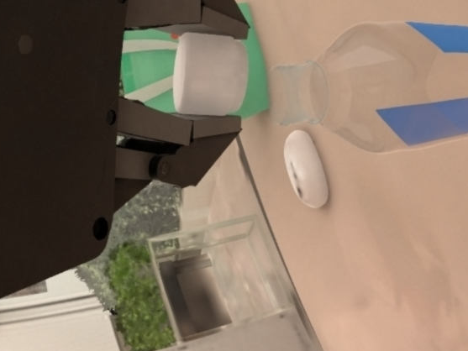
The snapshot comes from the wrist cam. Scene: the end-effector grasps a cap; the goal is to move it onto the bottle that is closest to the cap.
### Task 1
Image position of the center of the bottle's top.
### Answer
(278, 95)

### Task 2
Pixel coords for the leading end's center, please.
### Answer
(236, 76)

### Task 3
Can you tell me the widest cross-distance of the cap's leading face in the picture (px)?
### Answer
71

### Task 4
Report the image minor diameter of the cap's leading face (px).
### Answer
21

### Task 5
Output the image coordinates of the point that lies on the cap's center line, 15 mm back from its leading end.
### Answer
(201, 74)

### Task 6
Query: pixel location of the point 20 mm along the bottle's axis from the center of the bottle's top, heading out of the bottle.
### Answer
(234, 99)

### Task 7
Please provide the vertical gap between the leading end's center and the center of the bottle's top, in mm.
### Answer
18.5

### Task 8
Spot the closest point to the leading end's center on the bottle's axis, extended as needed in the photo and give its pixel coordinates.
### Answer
(238, 99)

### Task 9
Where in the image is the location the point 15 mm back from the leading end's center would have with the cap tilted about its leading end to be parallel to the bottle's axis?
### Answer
(201, 79)

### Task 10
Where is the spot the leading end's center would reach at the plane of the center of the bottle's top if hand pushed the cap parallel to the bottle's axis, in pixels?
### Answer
(277, 73)

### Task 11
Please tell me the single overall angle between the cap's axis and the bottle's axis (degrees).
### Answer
8
